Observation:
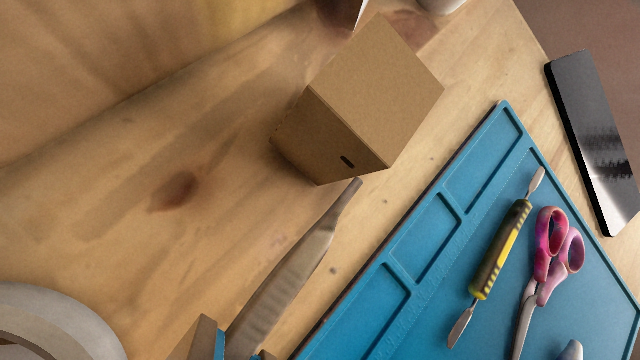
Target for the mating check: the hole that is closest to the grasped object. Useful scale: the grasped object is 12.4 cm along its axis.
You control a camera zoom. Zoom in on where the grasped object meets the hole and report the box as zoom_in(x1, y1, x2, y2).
zoom_in(290, 120, 420, 250)
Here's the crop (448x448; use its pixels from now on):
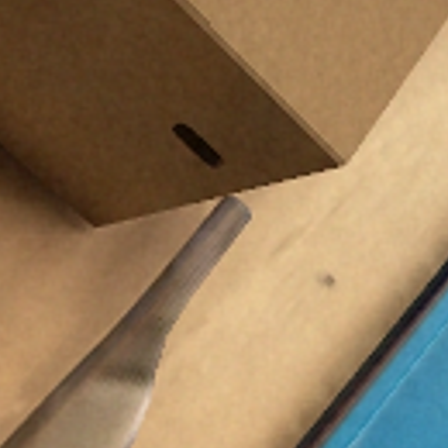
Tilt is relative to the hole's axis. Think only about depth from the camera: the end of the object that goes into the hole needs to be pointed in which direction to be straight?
Away from the camera
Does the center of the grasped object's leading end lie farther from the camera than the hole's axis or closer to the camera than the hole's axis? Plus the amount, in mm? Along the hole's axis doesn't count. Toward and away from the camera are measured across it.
closer, 3.5 mm
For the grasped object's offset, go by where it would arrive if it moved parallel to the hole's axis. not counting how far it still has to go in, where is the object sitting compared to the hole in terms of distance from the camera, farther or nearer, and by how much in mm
nearer, 3.5 mm
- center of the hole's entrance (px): (198, 146)
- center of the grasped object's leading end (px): (241, 201)
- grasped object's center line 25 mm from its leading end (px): (87, 407)
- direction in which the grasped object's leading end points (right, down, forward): [0.60, -0.77, 0.19]
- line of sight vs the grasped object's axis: 73°
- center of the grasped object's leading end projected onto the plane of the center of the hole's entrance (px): (261, 173)
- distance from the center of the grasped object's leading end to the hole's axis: 7.7 mm
